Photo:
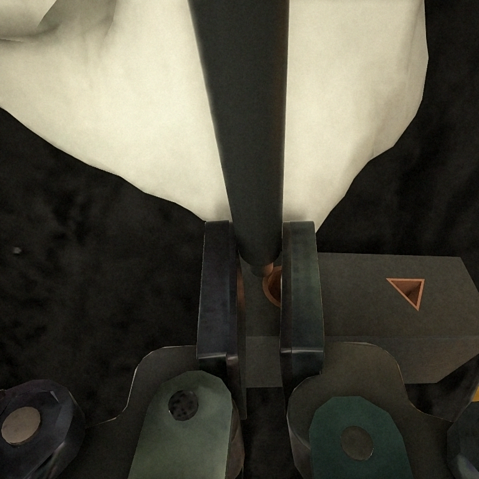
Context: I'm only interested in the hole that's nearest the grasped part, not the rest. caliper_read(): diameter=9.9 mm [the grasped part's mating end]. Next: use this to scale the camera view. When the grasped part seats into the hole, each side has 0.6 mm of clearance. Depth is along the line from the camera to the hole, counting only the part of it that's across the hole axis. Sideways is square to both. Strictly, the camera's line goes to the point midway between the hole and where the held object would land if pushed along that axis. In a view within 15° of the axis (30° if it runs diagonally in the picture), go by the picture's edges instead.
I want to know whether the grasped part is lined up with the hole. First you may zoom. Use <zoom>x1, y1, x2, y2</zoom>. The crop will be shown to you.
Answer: <zoom>150, 90, 390, 330</zoom>
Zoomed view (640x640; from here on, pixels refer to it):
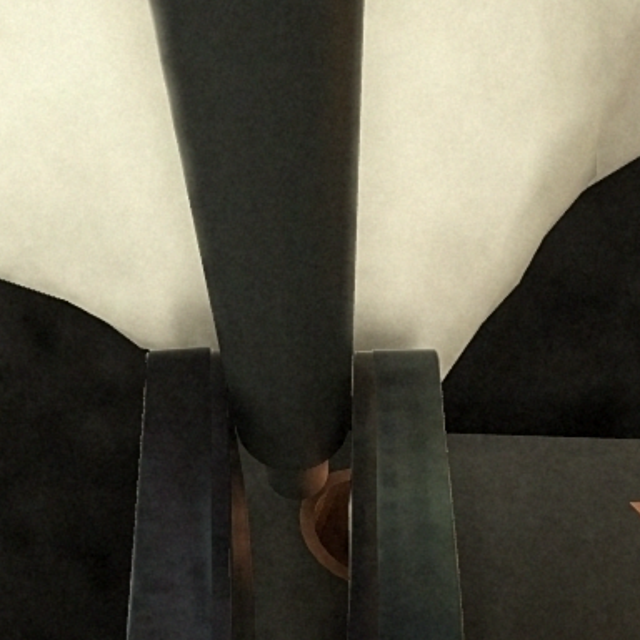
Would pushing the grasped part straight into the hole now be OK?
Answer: No. Tilt the grasped part's tail end 7° to the right and 18° further from the camera, pivoting on its leading end. Shift the grasped part 8 mm to the right. Then guide it straight in.
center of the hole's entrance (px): (368, 525)
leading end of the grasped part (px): (297, 471)
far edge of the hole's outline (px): (383, 484)
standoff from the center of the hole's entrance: 4 mm
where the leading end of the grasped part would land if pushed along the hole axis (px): (289, 494)
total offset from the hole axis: 8 mm
